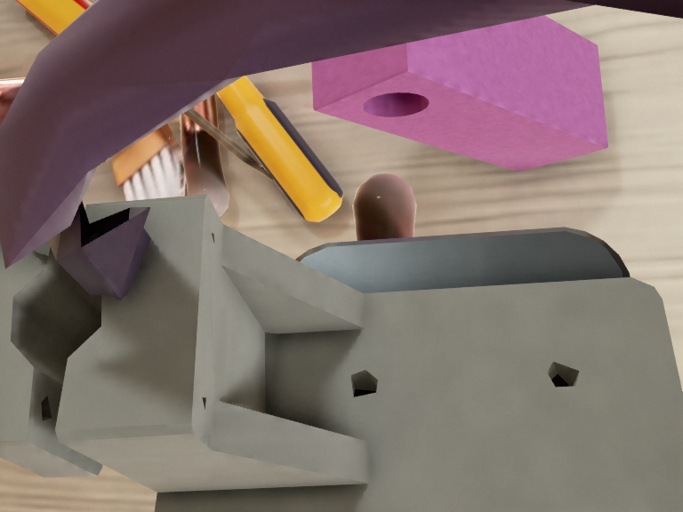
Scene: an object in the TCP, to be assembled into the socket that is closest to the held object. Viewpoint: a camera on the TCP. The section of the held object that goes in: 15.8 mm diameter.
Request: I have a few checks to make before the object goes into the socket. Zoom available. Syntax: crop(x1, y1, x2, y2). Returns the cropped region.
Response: crop(240, 40, 480, 280)
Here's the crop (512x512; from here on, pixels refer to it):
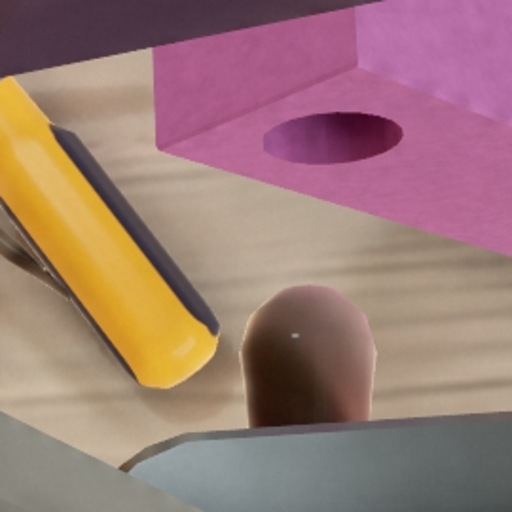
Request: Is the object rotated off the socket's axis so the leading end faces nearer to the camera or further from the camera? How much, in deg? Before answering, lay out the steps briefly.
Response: Leading end at (304, 289)
10 mm back along its center line: (309, 369)
If it were straight, that would be at (309, 372)
The difference has a component of 2.4 px nearer to the camera
At about 1.96 px/mm, that's 2.4 / 1.96 = 1.2 mm
Its back end leans asin(1.2 / 10) = 7° that way, so its leading end points further from the camera
So: 7° further
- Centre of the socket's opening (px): (332, 139)
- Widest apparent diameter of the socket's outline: 141 px
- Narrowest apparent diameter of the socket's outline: 51 px
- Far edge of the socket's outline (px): (332, 164)
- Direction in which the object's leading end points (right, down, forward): [-0.04, -0.95, 0.30]
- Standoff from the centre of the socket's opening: 18.3 mm
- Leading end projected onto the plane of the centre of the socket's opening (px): (297, 142)
